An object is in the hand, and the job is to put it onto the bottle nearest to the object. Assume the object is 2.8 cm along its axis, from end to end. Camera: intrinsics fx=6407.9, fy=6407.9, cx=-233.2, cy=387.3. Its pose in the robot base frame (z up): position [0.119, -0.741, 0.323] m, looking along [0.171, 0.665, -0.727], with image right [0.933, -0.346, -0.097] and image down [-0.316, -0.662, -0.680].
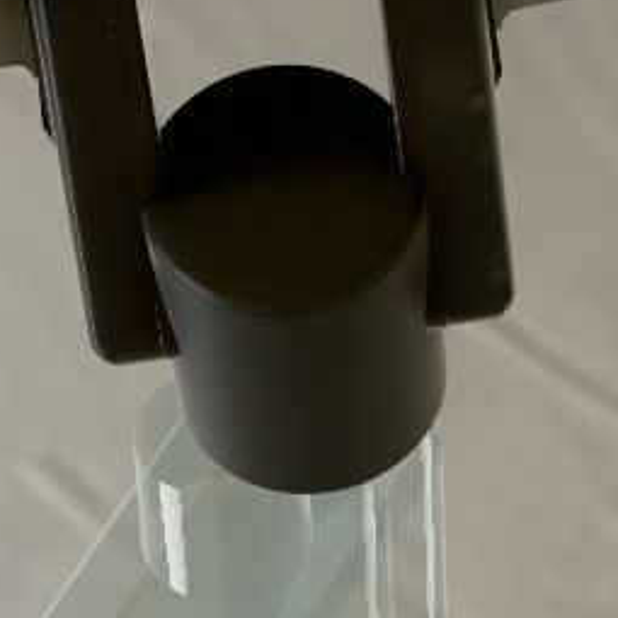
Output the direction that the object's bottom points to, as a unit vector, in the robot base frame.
[0.14, 0.22, -0.96]

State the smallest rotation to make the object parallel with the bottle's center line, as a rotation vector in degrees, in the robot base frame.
[-13, 8, 0]

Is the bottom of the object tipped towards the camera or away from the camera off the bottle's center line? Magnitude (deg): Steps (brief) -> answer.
Bottom at (311, 373)
20 mm back along its center line: (289, 236)
If it were straight, that would be at (300, 174)
The difference has a component of 53.7 px towards the camera
At about 10.43 px/mm, that's 53.7 / 10.43 = 5.1 mm
Its rear end leans asin(5.1 / 20) = 15° that way, so its bottom points away from the camera
=> away, 15°

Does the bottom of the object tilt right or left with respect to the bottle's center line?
right

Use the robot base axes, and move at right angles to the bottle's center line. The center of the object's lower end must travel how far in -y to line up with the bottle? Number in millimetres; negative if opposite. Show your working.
Move right ≈ -6.7 mm, along [0.93, -0.36, 0.00]
Move away from the camera ≈ 1.1 mm, along [0.36, 0.93, 0.00]
y: -6.7 × -0.36 + 1.1 × 0.93 = 3.4 mm
=> -3.4

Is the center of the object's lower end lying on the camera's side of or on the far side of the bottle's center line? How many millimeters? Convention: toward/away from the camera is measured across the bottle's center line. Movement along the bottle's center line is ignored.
camera's side, 1.1 mm

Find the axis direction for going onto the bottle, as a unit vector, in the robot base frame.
[0.00, 0.00, -1.00]
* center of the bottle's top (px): (219, 432)
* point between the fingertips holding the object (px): (294, 253)
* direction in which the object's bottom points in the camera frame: [0.15, 0.46, 0.87]
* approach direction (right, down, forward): [0.10, 0.68, 0.73]
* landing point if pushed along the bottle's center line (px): (314, 437)
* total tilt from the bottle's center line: 15°
